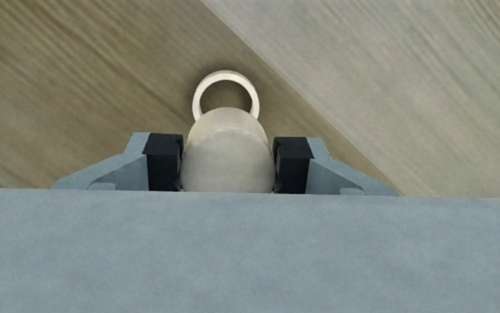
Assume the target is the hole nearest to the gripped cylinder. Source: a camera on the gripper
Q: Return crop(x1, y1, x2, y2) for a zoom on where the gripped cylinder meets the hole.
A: crop(130, 50, 320, 240)
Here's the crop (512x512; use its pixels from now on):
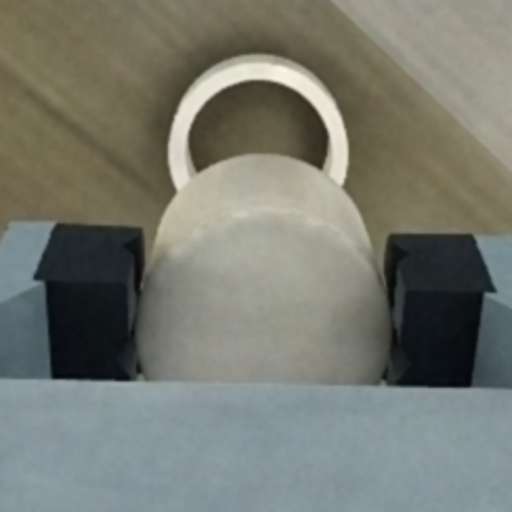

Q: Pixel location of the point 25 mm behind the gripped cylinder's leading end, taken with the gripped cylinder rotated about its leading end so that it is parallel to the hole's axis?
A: (261, 324)

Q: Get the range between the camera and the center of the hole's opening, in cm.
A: 24.5 cm

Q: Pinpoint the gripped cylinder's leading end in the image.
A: (262, 257)

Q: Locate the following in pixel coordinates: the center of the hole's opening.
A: (258, 154)

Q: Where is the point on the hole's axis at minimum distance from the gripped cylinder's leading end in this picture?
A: (253, 309)

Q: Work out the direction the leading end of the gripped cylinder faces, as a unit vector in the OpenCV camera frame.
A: [-0.06, -0.33, 0.94]

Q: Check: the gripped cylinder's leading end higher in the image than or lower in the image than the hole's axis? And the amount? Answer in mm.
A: higher, 8 mm

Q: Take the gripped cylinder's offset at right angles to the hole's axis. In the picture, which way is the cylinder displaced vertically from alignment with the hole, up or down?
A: Up

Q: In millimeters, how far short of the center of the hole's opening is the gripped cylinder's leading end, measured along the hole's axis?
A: Can't tell exactly from nearly end-on: about 81 to 107 mm. A side view would help.

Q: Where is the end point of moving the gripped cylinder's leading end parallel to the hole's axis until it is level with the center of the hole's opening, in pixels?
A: (263, 120)

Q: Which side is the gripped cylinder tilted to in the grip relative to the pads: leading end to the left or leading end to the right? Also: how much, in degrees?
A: 0 degrees
